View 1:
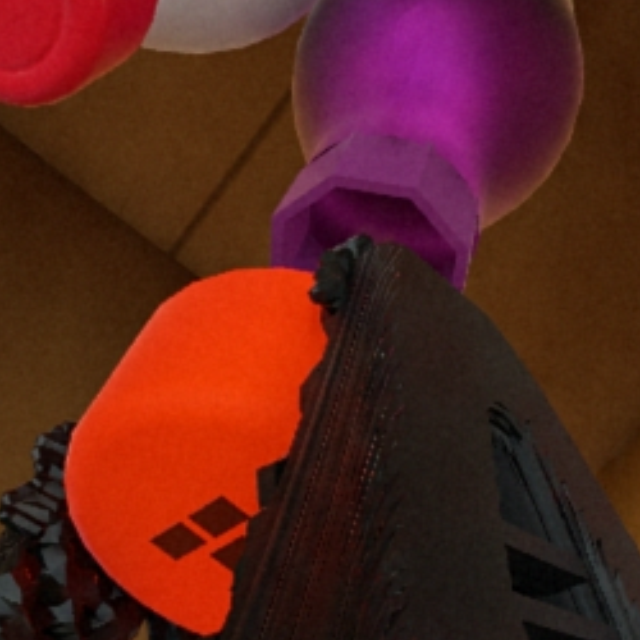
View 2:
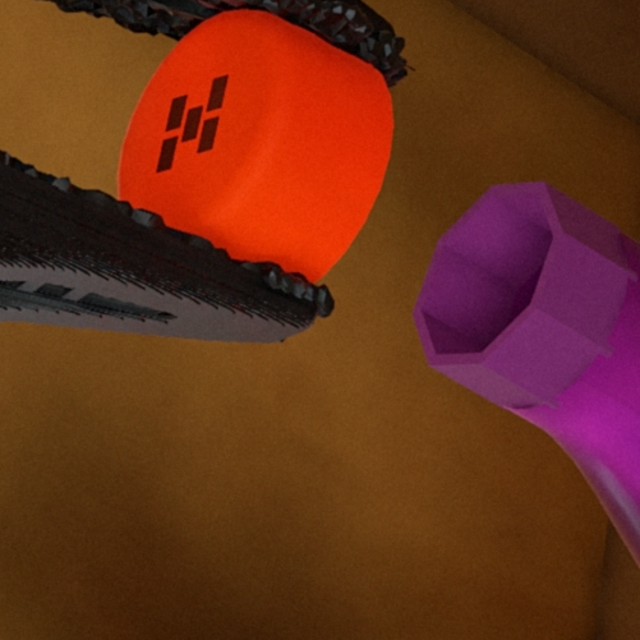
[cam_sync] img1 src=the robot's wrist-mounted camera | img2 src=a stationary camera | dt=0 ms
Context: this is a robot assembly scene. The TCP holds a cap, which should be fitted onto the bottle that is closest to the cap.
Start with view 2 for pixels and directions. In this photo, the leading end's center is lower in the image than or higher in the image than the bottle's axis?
lower
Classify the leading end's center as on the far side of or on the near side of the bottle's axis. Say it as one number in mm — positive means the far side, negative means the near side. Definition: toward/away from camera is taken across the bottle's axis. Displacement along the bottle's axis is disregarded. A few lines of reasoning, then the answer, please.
View 2: leading end at [302, 179], bottle at [486, 273]
View 1: leading end at [294, 418], bottle at [365, 268]
Let g be the gap along the axis, d the offset away from view 2's camera, and s the offset downward in view 2
s ≈ 1.5 mm
In view 2 it looks 23.0 mm out along the axis: 0.84 g + 0.55 d = 23.0
In view 1 it looks -0.6 mm across the axis (right is positive): 0.61 d + 0.79 s = -0.6
Solving: g = 29.3 mm, d = -2.9 mm
Answer: -2.9
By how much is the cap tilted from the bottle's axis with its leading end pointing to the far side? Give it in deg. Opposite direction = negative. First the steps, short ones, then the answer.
If it were straight, the cap would be seen about 59° from end-on
It's seen about 57° from end-on
Its tail end leans 59 - 57 = 2° to the near side, so its leading end points to the far side
Answer: +2
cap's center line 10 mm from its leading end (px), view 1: [262, 498]
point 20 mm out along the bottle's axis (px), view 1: [320, 377]
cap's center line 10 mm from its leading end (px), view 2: [234, 144]
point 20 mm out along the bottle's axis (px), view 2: [359, 197]
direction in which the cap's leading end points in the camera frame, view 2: [0.73, 0.37, 0.57]
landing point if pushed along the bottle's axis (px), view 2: [492, 291]
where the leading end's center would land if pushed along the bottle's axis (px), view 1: [368, 245]
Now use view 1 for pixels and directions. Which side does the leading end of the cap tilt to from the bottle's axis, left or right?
left
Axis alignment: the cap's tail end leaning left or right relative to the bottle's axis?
right
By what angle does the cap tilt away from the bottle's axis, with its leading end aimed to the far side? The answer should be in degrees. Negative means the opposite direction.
+4
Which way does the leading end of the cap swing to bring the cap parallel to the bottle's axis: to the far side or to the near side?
near side
